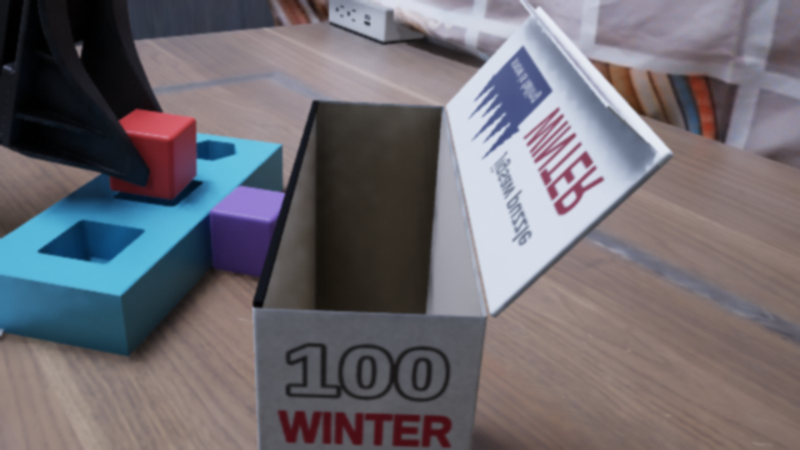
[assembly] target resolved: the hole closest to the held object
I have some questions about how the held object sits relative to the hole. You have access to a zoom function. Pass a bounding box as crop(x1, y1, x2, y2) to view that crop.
crop(80, 90, 250, 260)
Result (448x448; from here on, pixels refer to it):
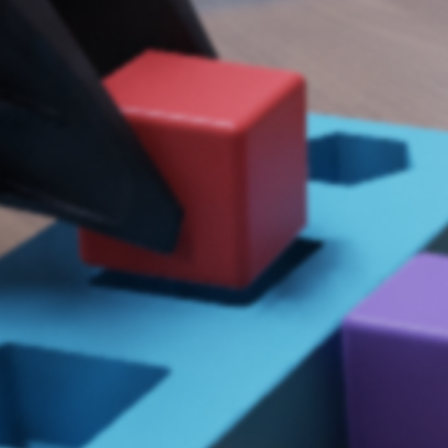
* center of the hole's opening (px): (209, 262)
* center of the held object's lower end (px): (197, 247)
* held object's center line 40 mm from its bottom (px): (191, 90)
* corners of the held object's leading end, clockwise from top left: (77, 267), (154, 204), (310, 228), (245, 294)
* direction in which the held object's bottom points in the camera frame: [-0.11, 0.89, 0.45]
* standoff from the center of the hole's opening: 4 mm
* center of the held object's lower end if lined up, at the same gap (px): (208, 247)
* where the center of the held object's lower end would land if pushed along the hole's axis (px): (199, 261)
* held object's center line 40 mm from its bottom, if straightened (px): (182, 90)

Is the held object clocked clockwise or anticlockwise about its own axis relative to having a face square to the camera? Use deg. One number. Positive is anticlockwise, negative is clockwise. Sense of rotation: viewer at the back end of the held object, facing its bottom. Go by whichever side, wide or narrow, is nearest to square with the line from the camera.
-25

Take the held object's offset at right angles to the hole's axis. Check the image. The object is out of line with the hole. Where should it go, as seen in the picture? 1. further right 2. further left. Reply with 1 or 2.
1

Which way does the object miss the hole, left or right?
left

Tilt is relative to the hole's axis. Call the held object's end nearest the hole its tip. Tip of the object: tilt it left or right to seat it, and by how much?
Right by 3°

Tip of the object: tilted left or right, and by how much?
Left by 3°
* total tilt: 3°
